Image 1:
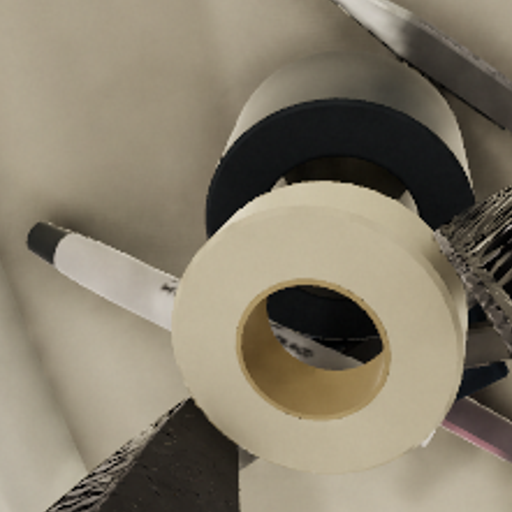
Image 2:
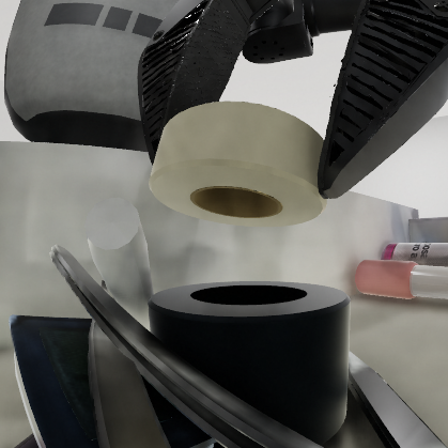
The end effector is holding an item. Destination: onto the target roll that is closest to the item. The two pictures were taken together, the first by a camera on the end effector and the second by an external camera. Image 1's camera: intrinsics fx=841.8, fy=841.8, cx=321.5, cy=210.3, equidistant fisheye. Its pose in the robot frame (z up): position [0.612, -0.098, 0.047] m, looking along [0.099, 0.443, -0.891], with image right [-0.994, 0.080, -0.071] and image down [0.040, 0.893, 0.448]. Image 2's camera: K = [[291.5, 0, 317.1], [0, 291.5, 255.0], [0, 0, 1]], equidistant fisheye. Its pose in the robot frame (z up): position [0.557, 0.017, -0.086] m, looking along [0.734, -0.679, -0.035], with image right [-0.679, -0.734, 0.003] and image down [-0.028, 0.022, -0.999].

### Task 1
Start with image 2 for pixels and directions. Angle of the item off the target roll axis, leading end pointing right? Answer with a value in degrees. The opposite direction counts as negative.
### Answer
-6

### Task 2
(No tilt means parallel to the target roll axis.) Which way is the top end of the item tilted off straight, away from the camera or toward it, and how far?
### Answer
Away from the camera, 10 degrees

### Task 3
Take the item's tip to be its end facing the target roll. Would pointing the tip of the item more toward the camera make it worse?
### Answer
Yes

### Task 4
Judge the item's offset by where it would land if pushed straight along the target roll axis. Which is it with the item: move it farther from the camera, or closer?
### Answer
Move it farther from the camera, 1.1 mm.

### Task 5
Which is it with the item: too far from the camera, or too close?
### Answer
Too close to the camera, 1.1 mm.

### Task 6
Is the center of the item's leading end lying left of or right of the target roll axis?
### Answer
left

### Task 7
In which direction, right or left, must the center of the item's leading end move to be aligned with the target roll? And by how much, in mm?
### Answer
right, 3.3 mm
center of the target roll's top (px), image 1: (339, 231)
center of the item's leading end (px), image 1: (330, 312)
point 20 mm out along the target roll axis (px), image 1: (333, 284)
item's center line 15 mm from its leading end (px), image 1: (313, 349)
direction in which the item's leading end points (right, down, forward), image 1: [0.19, -0.28, 0.94]
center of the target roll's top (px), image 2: (248, 292)
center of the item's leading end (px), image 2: (236, 204)
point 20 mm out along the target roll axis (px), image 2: (248, 218)
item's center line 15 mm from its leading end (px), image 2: (244, 154)
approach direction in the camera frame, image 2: [0.00, 1.00, 0.04]
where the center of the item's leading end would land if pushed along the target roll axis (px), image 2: (236, 293)
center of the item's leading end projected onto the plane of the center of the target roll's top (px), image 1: (337, 246)

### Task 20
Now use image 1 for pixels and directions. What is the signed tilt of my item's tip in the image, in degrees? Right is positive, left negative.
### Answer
8°
